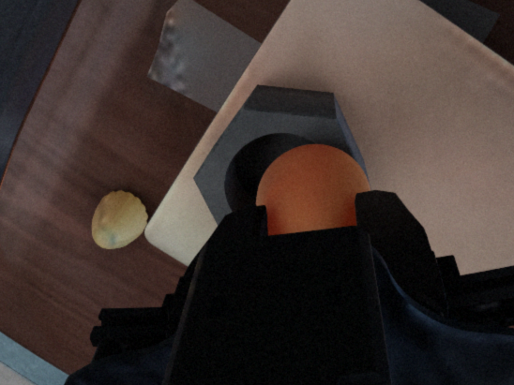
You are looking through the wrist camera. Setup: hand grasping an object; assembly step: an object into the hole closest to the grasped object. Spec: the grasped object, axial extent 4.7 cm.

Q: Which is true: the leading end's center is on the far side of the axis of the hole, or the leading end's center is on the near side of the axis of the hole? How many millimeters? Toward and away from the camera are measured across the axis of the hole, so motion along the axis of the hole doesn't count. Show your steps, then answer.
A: Leading end at [315, 198], hole at [282, 189]
Gap along the axis ≈ 1.5 mm
Pushed straight in, it lands at [315, 196]
Its miss has a component of 3.8 px to the far side
Scale that way ≈ 2.89 px/mm
Offset = 3.8 / 2.89 = 1.3 mm
Answer: Far side, 1.3 mm
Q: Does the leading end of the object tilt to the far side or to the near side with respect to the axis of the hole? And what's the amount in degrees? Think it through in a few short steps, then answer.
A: Leading end at [315, 198]
20 mm back along its center line: [315, 221]
If it were straight, that would be at [314, 221]
The difference has a component of 0.1 px to the near side
At about 3.15 px/mm, that's 0.1 / 3.15 = 0.0 mm
Its rear end leans asin(0.0 / 20) = 0° that way
Answer: 0 degrees
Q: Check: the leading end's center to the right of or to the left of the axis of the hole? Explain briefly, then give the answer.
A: Leading end at [315, 198], hole at [282, 189]
Gap along the axis ≈ 1.5 mm
Pushed straight in, it lands at [315, 196]
Its miss has a component of 33.4 px right
Scale that way ≈ 3.11 px/mm
Offset = 33.4 / 3.11 = 10.7 mm
Answer: Right
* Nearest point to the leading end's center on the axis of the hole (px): [282, 190]
